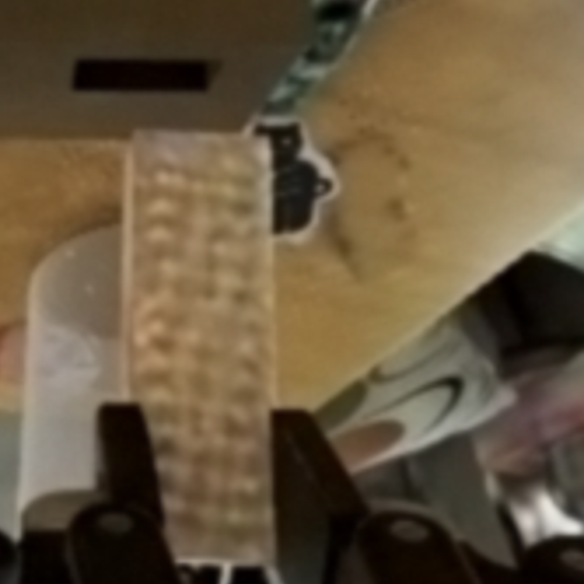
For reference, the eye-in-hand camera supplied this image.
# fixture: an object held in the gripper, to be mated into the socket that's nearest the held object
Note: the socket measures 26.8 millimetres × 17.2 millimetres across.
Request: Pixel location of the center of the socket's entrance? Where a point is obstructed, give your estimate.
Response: (144, 76)

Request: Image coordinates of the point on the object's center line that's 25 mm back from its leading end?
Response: (194, 278)

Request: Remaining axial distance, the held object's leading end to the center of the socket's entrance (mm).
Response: 14.4 mm

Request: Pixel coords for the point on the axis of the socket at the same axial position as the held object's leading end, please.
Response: (144, 152)

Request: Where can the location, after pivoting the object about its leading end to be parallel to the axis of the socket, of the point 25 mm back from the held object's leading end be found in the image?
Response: (194, 284)

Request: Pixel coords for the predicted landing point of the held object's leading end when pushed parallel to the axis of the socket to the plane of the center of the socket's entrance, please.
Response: (194, 72)

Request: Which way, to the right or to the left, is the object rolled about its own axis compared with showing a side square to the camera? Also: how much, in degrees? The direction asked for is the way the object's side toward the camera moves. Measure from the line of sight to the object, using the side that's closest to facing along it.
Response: 11.2° right

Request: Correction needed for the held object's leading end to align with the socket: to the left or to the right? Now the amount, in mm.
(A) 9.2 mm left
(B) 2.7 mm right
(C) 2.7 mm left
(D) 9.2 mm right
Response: A

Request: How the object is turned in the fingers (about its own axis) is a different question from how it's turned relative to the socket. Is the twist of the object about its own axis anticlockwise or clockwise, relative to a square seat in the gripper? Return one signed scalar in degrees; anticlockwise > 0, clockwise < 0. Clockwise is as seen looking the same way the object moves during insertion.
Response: -1.1

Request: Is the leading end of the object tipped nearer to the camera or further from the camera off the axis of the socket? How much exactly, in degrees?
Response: 10.2° further

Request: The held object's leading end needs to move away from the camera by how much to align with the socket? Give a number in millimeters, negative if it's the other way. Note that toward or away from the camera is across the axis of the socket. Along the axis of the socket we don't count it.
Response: 1.1

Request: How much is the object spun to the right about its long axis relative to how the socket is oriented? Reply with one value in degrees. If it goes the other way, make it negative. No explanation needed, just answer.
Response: 1.1
